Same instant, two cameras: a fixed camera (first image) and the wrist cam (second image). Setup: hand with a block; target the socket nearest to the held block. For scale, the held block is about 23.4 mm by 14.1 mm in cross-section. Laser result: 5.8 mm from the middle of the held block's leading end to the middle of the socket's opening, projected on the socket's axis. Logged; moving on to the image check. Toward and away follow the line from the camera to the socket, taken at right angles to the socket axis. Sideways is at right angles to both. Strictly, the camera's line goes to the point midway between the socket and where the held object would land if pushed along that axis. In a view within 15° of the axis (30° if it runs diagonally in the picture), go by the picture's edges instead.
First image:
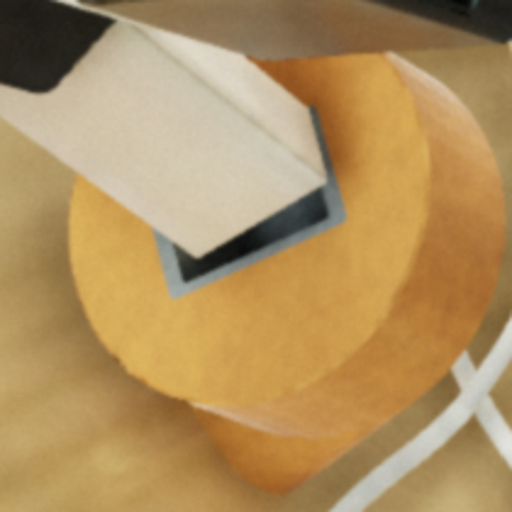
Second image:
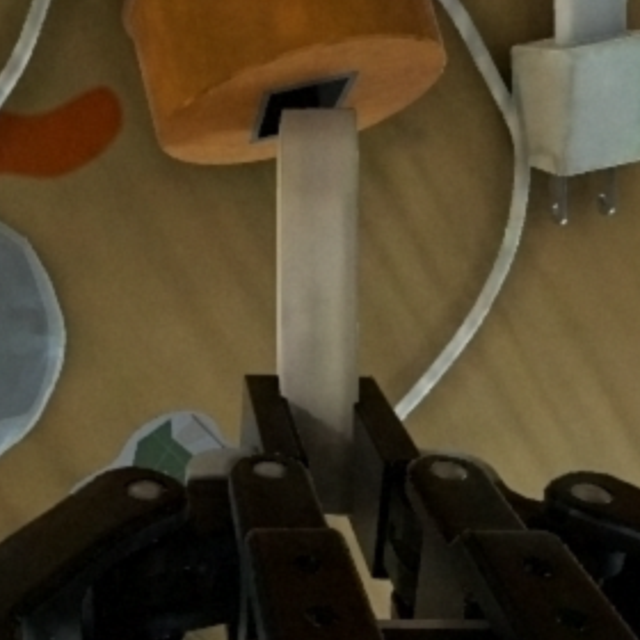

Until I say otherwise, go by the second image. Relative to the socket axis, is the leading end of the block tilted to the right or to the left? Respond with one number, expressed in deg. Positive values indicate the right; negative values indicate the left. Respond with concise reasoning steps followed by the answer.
Leading end at (314, 127)
50 mm back along its center line: (314, 377)
If it were straight, that would be at (378, 370)
The difference has a component of 63.8 px to the left
At about 5.24 px/mm, that's 63.8 / 5.24 = 12.2 mm
Its back end leans asin(12.2 / 50) = 14° that way, so its leading end points to the right
Answer: 14

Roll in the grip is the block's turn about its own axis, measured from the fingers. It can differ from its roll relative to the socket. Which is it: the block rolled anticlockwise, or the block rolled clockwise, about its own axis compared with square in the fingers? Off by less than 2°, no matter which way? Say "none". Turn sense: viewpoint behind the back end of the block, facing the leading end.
Anticlockwise

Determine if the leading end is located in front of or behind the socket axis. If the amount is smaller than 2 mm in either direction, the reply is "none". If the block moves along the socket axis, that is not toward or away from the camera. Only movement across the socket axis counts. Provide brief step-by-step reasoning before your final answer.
The second image: leading end at (314, 127), socket at (300, 110)
The first image: leading end at (253, 184), socket at (242, 202)
Let g be the gap along the axis, d the offset away from the second image's camera, and s the offset to the right in the second image
s ≈ 1.9 mm
In the second image it looks 4.0 mm out along the axis: 0.95 g + 0.32 d = 4.0
In the first image it looks -3.0 mm across the axis (down is positive): 0.87 d + 0.5 s = -3.0
Solving: g = 5.7 mm, d = -4.5 mm
Answer: In front

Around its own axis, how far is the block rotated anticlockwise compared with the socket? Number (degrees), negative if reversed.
5
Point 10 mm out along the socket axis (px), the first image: (209, 186)
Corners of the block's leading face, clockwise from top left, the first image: (179, 185), (309, 107), (330, 183), (197, 261)
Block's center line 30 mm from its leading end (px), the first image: (131, 90)
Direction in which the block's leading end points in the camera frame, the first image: [0.53, 0.41, 0.75]
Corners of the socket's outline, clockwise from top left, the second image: (270, 94), (349, 76), (326, 123), (256, 139)
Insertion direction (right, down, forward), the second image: [-0.23, -0.97, 0.12]
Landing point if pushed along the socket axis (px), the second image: (307, 100)
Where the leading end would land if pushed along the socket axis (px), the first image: (272, 194)

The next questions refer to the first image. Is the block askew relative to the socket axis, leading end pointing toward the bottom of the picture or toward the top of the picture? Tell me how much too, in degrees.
Down, 8°

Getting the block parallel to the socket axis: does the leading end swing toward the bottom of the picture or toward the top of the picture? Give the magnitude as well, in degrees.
Up, 8°
